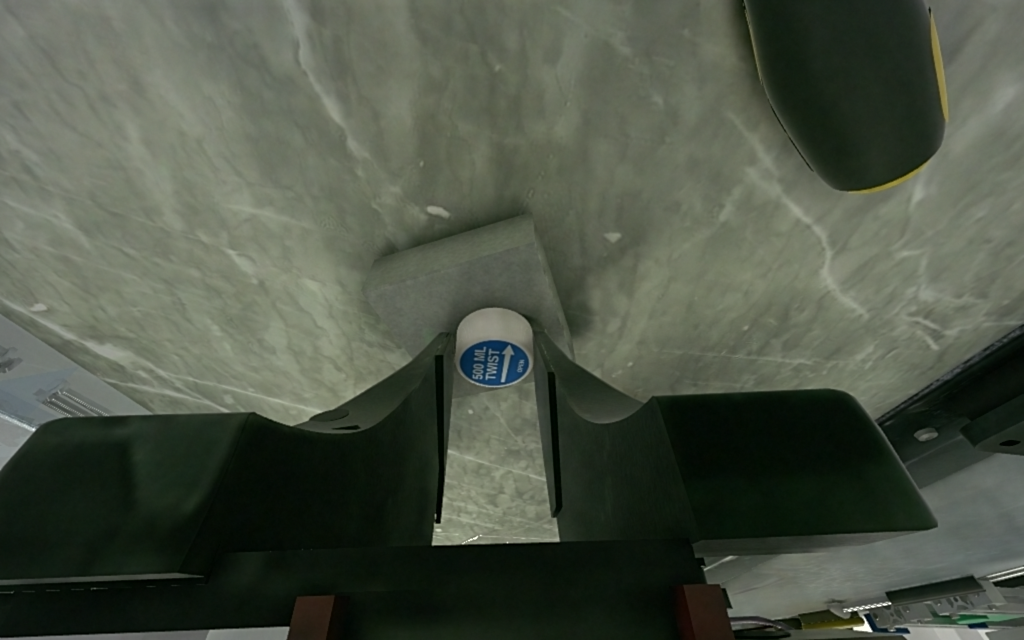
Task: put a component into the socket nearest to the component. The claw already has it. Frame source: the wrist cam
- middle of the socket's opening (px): (510, 340)
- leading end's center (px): (494, 335)
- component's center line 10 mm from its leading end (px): (494, 354)
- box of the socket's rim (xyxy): [472, 312, 548, 365]
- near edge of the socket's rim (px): (510, 312)
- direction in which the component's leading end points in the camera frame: [-0.02, -0.68, 0.74]
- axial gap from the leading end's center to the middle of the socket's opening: 2.6 mm
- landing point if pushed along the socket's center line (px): (494, 331)

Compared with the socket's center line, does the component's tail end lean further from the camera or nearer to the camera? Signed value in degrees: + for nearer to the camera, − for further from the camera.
0

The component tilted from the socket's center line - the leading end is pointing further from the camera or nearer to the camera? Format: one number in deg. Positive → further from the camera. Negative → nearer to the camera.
0

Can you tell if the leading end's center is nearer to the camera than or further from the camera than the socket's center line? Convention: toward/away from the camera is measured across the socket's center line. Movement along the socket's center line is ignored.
nearer

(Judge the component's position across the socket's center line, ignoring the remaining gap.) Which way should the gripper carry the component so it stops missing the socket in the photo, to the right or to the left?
It should carry it to the right.

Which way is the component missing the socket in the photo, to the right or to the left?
It's missing it to the left.
